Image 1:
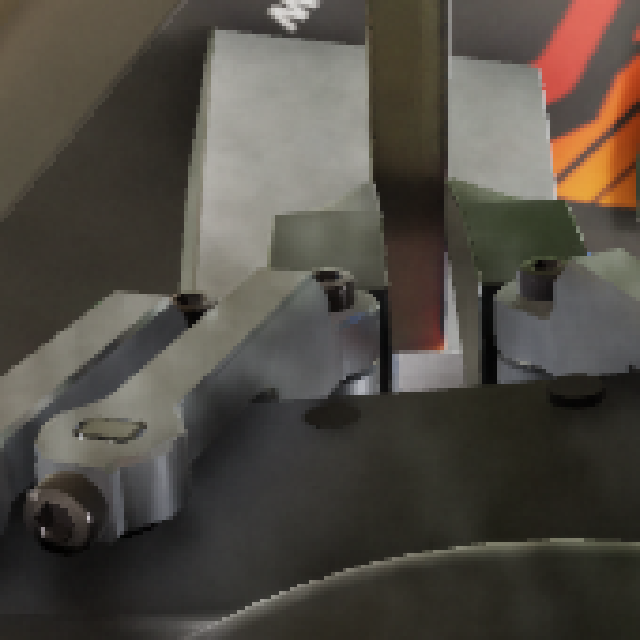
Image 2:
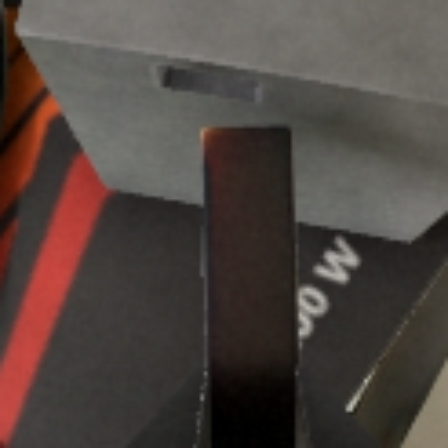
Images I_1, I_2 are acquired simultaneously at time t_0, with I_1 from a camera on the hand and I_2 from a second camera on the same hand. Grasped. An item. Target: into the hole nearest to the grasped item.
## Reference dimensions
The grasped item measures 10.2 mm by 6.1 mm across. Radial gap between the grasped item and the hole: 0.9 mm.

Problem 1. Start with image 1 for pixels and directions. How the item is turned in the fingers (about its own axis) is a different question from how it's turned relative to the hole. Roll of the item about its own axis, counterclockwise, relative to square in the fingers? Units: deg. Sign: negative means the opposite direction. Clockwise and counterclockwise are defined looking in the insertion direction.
-1
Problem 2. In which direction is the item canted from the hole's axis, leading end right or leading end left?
Right
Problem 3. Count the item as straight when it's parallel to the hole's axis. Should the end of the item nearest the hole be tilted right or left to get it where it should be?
left
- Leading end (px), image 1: [410, 338]
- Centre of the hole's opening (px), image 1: [438, 373]
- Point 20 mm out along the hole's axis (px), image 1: [467, 286]
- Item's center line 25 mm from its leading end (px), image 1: [409, 223]
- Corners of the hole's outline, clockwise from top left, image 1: [398, 348], [476, 355], [479, 397], [399, 390]
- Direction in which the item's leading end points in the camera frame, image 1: [0.05, 0.77, 0.64]
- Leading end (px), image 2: [246, 131]
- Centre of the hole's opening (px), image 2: [210, 84]
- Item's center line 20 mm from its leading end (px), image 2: [250, 306]
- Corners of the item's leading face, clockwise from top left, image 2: [200, 124], [292, 122], [290, 137], [203, 139]
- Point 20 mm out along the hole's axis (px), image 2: [177, 258]
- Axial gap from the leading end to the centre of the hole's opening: 3.8 mm
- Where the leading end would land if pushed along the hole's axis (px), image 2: [252, 100]
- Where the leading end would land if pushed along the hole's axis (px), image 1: [406, 354]
